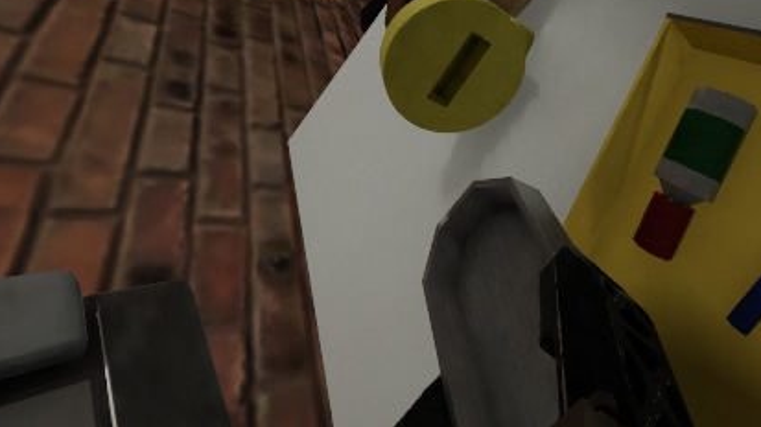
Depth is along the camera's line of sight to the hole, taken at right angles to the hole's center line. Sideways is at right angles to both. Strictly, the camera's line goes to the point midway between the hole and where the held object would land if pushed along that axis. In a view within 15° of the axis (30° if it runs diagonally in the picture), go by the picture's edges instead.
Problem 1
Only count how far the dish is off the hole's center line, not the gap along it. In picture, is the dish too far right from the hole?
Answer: No
